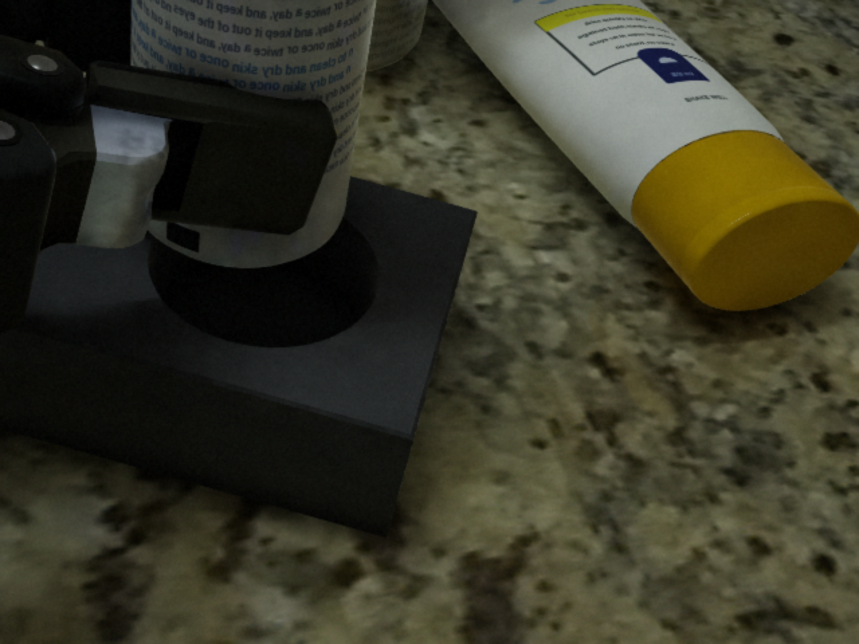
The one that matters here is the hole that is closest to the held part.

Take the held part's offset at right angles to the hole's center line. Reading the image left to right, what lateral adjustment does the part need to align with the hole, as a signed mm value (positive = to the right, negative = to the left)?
+6 mm
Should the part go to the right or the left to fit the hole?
It should go to the right.
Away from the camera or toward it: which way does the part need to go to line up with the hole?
toward
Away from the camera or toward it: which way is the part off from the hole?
away
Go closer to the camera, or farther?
Closer.
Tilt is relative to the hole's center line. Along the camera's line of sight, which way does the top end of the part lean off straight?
Away from the camera
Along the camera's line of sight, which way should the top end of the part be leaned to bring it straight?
Toward the camera
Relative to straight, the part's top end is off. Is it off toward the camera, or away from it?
away
